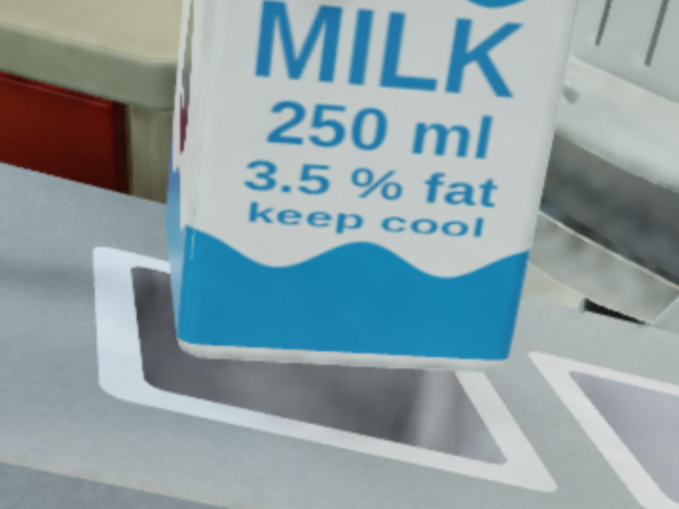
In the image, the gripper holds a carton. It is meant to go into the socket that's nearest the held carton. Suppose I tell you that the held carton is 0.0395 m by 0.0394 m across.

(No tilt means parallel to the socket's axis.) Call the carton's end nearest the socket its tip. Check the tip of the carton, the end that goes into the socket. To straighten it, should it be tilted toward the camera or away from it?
Toward the camera

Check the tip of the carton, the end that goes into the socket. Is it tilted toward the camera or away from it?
Away from it

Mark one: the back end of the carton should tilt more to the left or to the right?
right

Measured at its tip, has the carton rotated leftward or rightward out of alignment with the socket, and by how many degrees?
Rightward, 9°

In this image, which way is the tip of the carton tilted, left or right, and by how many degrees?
Right, 9 degrees
